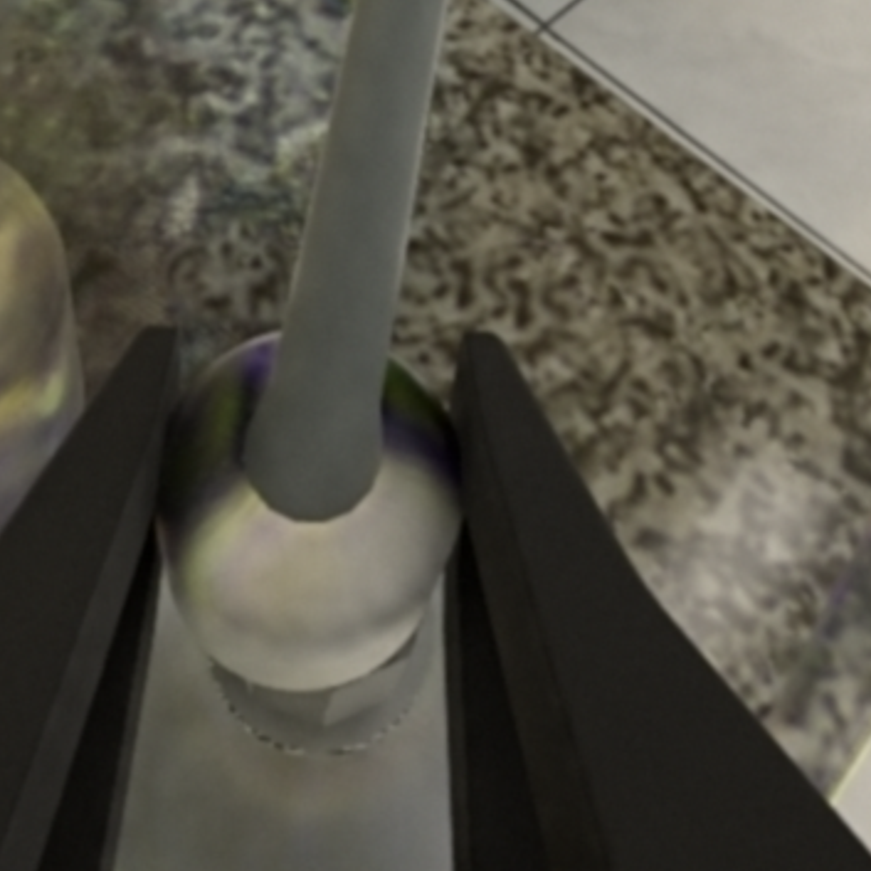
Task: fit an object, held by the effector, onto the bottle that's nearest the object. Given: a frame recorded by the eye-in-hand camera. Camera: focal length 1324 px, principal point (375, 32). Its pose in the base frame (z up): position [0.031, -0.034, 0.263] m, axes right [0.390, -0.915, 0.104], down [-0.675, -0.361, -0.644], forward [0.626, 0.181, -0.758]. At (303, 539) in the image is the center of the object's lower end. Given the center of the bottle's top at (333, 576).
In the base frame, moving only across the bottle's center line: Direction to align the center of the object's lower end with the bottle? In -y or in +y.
-y

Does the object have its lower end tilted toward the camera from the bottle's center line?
no

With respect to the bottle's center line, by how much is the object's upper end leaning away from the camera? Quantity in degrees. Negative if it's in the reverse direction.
-4

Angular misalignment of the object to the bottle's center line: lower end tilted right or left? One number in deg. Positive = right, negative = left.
1

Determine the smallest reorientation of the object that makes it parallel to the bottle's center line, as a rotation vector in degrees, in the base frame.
[0, 4, 0]

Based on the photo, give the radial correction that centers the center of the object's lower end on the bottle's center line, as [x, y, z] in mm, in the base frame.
[1.4, -3.2, 0.0]
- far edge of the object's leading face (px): (331, 408)
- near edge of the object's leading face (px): (271, 687)
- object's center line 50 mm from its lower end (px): (330, 305)
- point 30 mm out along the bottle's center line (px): (363, 451)
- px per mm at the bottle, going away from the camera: 10.6

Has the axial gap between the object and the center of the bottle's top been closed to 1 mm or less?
no
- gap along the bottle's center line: 0.97 cm
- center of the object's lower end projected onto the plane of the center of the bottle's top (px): (297, 574)
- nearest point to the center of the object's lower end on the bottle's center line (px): (341, 541)
